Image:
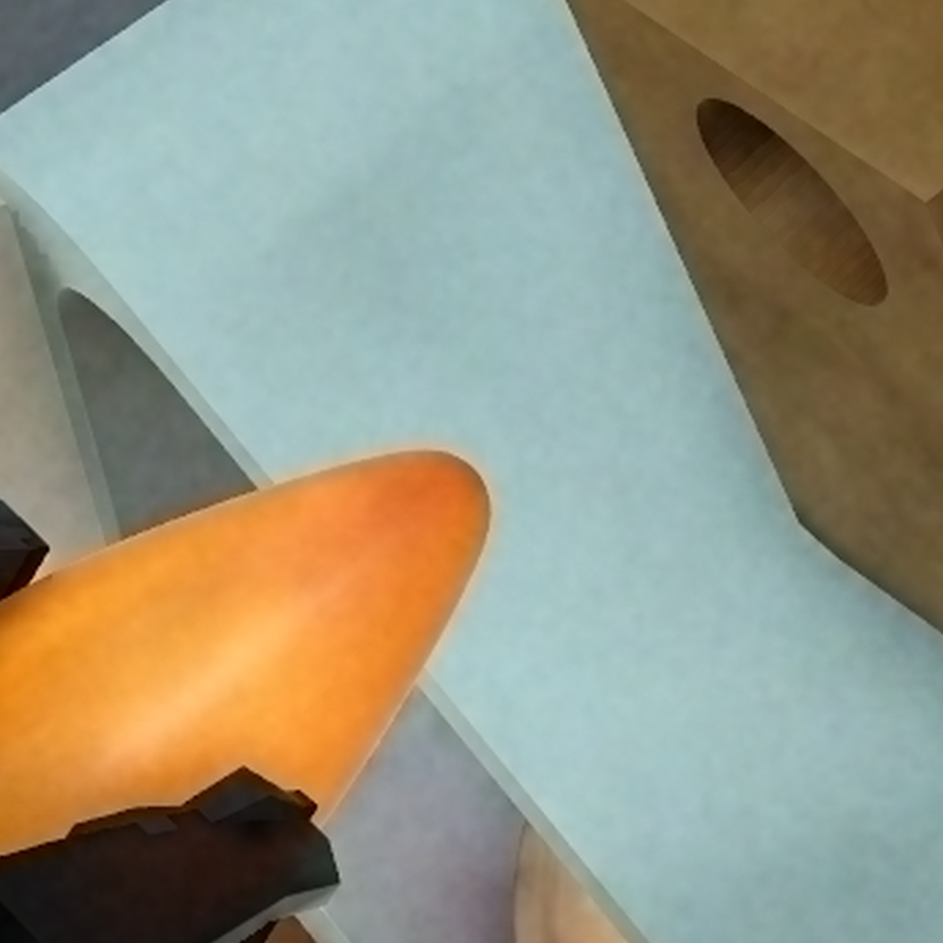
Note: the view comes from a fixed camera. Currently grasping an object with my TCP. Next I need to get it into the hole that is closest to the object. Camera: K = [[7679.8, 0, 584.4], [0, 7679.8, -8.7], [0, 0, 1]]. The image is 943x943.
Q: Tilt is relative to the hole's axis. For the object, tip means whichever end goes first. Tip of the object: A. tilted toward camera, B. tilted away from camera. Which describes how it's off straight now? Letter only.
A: A
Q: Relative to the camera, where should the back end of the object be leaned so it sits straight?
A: Toward the camera
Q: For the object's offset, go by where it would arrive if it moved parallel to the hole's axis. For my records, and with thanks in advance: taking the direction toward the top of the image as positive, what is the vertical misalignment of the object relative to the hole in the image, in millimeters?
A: +0.9 mm
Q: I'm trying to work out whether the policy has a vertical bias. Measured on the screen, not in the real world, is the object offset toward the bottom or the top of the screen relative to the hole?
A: Top
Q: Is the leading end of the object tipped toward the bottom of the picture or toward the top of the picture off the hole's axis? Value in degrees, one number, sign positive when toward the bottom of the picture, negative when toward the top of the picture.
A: 3
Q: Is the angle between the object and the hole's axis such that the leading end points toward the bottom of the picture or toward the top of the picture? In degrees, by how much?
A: 3° down
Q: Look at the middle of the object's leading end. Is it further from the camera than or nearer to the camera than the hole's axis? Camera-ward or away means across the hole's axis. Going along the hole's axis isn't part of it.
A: nearer
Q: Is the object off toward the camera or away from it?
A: toward
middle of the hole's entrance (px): x=791, y=202
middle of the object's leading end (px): x=477, y=471
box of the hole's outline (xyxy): [696, 98, 887, 305]
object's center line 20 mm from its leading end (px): x=280, y=632
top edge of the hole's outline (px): x=700, y=102
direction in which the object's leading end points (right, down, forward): [0.76, -0.61, 0.24]
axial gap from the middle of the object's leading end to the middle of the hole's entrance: 34.6 mm
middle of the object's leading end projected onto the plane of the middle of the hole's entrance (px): x=792, y=186
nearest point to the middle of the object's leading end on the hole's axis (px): x=478, y=486
